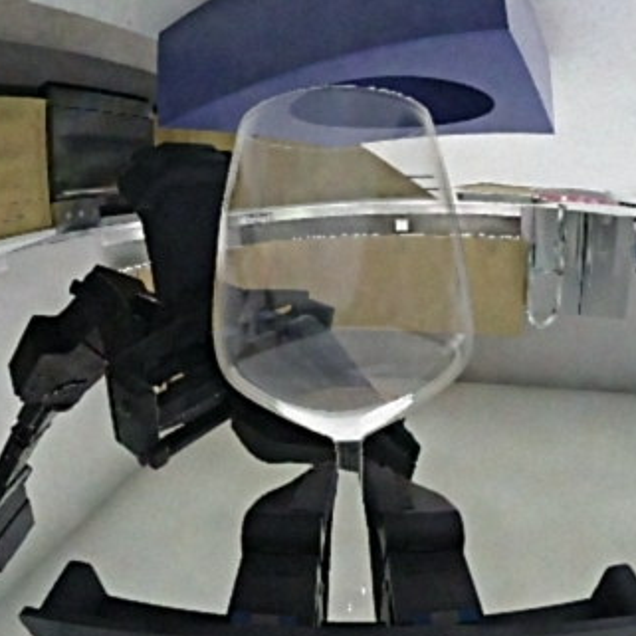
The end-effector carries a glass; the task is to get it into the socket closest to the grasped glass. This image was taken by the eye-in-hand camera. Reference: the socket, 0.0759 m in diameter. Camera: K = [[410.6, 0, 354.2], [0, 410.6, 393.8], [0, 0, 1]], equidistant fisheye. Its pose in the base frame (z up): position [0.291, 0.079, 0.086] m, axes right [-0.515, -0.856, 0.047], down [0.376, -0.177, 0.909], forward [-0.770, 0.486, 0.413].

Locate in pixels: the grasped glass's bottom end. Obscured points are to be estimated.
[334, 122]

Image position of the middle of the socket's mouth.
[392, 107]

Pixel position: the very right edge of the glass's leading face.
[429, 119]

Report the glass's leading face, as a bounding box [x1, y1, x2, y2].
[239, 84, 430, 147]

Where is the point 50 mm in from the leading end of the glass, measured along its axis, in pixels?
[341, 264]

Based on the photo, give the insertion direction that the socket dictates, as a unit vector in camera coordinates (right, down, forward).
[-0.05, -0.91, -0.41]

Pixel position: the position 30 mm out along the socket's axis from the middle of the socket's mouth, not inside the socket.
[395, 182]

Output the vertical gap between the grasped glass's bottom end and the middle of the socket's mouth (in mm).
9.2 mm

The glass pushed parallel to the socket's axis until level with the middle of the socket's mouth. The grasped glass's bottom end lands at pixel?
[333, 97]

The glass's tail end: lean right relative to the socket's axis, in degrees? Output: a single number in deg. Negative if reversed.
0.2

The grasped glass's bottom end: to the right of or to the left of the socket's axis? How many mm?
Left, 20.3 mm

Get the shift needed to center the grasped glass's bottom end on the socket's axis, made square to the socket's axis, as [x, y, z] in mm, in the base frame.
[-24.7, -9.5, 0.0]

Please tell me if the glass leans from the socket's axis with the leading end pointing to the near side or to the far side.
Far side

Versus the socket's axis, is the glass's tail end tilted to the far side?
No

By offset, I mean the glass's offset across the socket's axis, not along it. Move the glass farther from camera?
Yes

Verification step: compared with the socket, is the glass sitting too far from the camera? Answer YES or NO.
NO

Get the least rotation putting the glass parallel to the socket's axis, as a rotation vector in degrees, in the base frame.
[-3, -5, 0]

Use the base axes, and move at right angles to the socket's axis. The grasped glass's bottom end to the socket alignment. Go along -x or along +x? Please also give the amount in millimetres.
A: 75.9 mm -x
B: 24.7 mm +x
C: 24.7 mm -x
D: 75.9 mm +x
C
